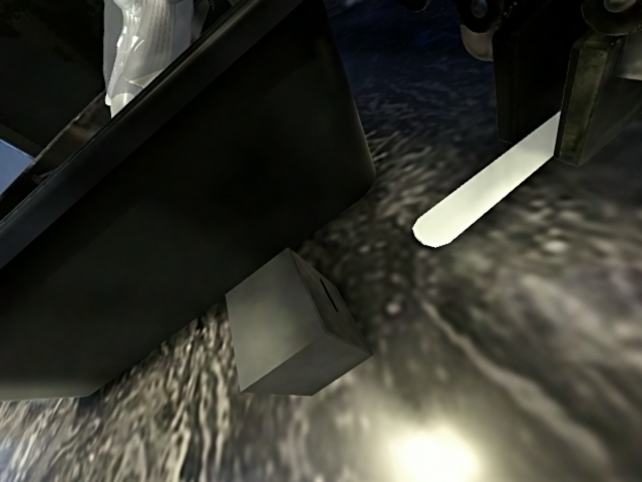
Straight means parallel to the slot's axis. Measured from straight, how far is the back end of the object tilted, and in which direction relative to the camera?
4°, away from the camera
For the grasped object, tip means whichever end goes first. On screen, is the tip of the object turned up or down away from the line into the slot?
down
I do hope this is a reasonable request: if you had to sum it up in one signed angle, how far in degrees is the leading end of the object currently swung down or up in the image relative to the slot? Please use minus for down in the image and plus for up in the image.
-4°
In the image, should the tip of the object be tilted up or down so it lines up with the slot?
up
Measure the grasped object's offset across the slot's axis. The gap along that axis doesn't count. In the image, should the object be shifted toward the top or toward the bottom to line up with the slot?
Toward the top
